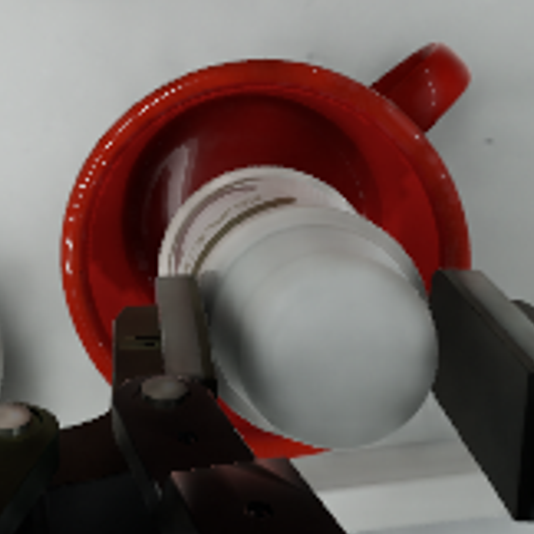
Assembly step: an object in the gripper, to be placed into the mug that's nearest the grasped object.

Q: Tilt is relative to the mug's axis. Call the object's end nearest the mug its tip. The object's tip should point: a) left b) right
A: b
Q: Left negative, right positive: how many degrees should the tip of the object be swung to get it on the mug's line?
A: 5.9°
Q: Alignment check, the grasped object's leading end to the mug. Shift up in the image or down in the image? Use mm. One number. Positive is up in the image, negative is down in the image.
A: -0.2
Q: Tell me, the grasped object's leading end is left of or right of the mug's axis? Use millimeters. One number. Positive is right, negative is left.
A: 0.6
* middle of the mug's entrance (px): (259, 263)
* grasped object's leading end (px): (265, 272)
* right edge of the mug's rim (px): (451, 267)
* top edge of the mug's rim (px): (261, 79)
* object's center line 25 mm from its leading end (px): (286, 295)
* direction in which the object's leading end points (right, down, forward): [0.05, -0.04, 1.00]
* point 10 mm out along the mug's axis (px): (261, 270)
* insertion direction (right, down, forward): [0.15, -0.04, 0.99]
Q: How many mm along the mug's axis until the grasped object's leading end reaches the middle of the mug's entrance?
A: Hard to tell when looking along the axis: probably 0 to 21 mm. A look from the side would help.
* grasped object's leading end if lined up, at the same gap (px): (262, 273)
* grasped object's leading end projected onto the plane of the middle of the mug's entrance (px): (262, 262)
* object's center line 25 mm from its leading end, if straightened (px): (272, 294)
